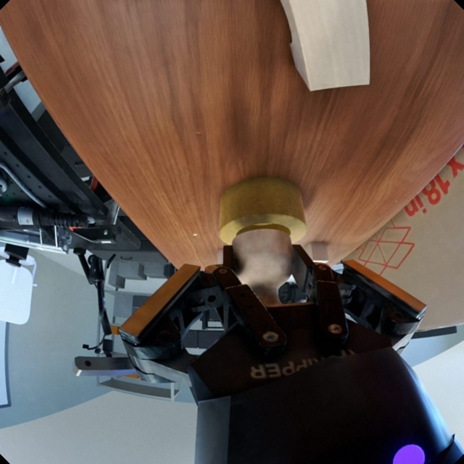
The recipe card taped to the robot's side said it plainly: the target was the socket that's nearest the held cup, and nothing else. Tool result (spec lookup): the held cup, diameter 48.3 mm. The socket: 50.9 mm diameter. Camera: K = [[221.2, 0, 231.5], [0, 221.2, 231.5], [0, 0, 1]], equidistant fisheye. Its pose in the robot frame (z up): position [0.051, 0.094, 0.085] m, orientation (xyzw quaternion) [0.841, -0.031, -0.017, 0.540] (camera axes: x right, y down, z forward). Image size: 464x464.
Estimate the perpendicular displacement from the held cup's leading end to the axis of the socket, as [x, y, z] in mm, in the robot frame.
[4.3, -27.5, 0.0]
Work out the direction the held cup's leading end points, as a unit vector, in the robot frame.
[-0.01, -0.02, -1.00]
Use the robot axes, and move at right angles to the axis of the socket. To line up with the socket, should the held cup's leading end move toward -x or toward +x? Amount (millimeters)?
+x, 4.3 mm
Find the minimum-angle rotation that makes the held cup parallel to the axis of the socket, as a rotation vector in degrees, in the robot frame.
[1, 0, 0]
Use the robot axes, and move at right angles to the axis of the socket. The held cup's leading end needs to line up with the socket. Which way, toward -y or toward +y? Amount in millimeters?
Can't tell exactly from this view: probably between 33.0 mm -y and 23.0 mm -y. A closer look or another angle would help.
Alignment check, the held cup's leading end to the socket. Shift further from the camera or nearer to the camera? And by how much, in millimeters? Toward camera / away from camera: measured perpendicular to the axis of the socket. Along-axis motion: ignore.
Can't tell exactly from this view: probably between 22.0 mm further and 32.0 mm further. A closer look or another angle would help.
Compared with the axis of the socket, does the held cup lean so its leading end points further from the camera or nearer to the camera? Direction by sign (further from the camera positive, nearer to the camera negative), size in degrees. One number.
1.3
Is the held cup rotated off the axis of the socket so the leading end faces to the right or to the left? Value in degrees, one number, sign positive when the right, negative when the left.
-0.5
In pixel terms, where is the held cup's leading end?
(261, 241)
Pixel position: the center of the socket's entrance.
(263, 235)
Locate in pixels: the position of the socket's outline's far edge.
(263, 245)
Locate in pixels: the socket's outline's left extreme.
(236, 237)
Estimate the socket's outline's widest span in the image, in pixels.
55 px
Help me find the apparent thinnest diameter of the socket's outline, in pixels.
22 px
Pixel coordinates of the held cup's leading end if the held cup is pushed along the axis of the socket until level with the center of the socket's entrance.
(260, 222)
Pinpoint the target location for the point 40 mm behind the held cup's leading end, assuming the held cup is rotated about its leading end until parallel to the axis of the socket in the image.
(264, 293)
